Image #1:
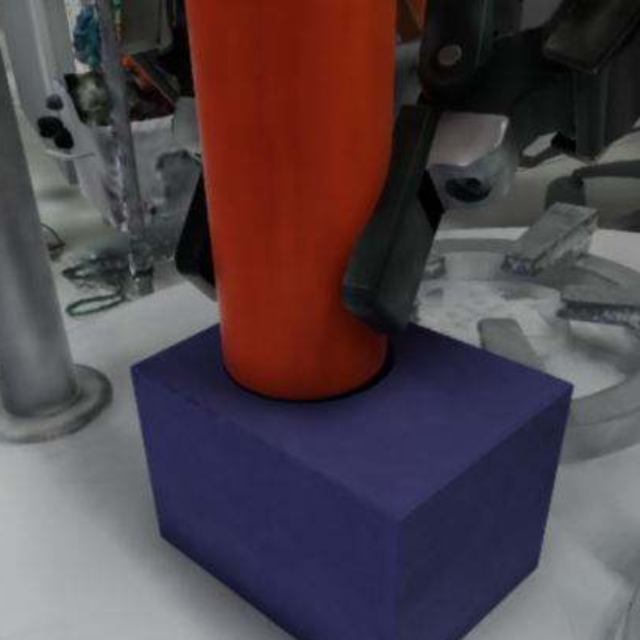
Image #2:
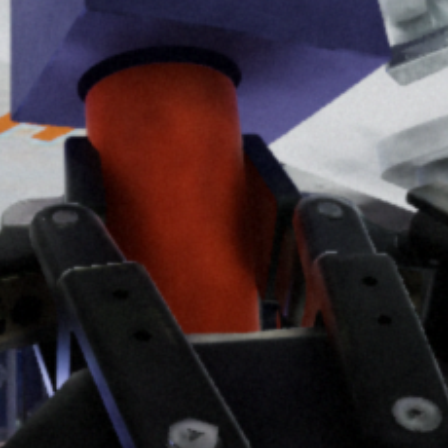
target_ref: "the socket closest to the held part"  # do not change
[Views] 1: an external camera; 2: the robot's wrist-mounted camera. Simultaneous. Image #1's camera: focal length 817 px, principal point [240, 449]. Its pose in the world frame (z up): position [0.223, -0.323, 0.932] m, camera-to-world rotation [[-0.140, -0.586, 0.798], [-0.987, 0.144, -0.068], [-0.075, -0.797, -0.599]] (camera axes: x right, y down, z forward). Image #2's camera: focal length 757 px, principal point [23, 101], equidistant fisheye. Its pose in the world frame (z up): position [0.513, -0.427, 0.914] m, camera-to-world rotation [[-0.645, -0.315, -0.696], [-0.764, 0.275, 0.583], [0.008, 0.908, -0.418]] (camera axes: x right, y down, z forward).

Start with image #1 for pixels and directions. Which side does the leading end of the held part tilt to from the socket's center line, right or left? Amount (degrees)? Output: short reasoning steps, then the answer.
Leading end at [304, 358]
50 mm back along its center line: [294, 117]
If it were straight, that would be at [296, 117]
The difference has a component of 1.9 px left
At about 5.6 px/mm, that's 1.9 / 5.6 = 0.3 mm
Its back end leans asin(0.3 / 50) = 0° that way
So: 0 deg

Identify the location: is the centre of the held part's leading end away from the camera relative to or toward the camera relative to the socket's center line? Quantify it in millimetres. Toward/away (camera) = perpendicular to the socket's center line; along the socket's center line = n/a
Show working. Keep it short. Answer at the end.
Image #1: leading end at [304, 358], socket at [308, 355]
Image #2: leading end at [160, 94], socket at [159, 85]
Let g be the gap along the axis, d the offset away from image #1's camera, and s the offset to the right in image #1
s ≈ -0.9 mm
In image #1 it looks -0.5 mm out along the axis: 0.86 g + 0.51 d = -0.5
In image #2 it looks 1.9 mm out along the axis: 0.9 g - 0.41 d - 0.13 s = 1.9
Solving: g = 0.9 mm, d = -2.4 mm
So: toward, 2.4 mm

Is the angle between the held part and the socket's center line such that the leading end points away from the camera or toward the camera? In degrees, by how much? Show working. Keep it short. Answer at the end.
If it were straight, the held part would be seen about 59° from end-on
It's seen about 59° from end-on
Its back end leans 59 - 59 = 0°
So: 0 deg
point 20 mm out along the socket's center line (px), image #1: [305, 270]
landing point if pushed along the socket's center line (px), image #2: [159, 90]
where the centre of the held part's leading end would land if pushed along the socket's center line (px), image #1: [304, 361]
